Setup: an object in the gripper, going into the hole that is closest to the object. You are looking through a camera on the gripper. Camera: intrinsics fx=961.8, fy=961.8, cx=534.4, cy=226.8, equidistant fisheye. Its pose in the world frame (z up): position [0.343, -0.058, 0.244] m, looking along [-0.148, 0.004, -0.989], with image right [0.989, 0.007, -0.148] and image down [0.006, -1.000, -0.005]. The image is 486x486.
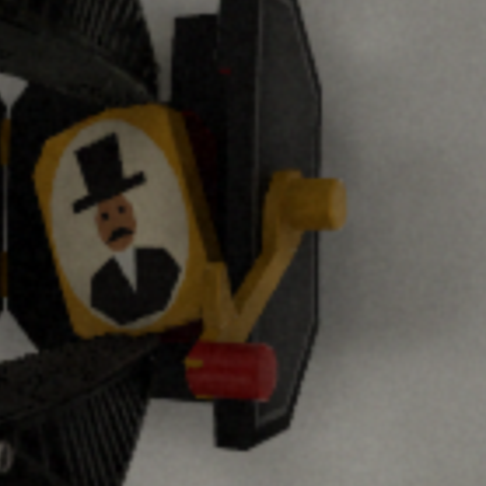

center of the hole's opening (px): (134, 226)
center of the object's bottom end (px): (134, 224)
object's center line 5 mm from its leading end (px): (121, 223)
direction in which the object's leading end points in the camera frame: [0.17, 0.01, 0.99]
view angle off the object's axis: 34 deg
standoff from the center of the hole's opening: 3.5 mm
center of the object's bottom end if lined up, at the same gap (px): (126, 225)
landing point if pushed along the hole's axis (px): (142, 224)
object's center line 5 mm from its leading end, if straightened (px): (121, 223)
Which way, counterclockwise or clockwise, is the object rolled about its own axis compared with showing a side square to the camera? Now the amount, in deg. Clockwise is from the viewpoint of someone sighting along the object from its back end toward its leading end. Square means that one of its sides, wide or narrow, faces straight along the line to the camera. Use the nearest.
counterclockwise, 20 deg
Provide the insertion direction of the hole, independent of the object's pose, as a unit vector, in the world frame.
[0.00, 0.00, -1.00]
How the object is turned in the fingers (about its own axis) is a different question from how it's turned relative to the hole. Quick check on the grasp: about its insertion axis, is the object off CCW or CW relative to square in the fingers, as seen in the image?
CCW
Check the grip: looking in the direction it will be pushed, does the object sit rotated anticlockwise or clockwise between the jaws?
It sits rotated anticlockwise between the jaws.
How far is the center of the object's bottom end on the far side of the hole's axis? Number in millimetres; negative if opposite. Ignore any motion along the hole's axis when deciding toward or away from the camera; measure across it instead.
-2.2
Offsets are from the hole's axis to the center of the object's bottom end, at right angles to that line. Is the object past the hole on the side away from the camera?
No
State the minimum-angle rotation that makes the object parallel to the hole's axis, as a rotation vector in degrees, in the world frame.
[0, 1, 0]
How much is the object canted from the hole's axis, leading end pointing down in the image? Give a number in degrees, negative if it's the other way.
0
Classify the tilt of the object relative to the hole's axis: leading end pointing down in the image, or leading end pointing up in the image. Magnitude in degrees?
0 deg
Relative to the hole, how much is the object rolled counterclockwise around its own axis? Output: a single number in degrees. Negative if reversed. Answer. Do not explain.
+19
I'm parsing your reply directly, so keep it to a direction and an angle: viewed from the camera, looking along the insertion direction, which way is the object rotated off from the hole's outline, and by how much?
counterclockwise 19°
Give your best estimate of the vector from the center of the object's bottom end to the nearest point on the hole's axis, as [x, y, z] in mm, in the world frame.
[-2.2, -0.4, 0.0]
